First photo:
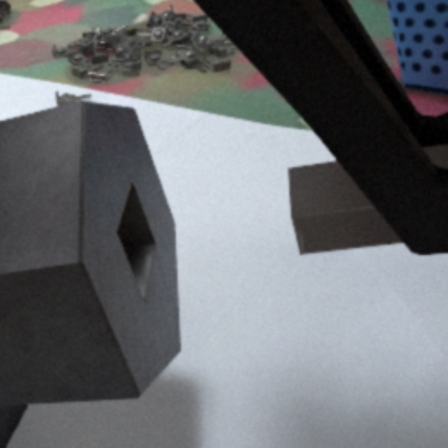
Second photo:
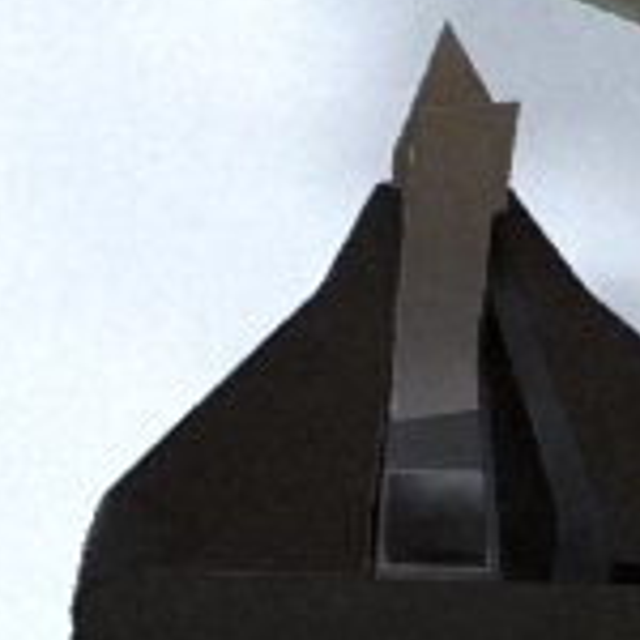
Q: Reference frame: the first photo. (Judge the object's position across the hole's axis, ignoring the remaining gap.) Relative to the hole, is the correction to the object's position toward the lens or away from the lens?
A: Toward the lens
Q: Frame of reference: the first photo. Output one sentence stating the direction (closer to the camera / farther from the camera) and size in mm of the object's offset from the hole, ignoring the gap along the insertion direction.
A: The object is 4.5 mm farther from the camera.
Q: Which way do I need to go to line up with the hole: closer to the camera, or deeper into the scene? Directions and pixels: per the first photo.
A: Closer to the camera.
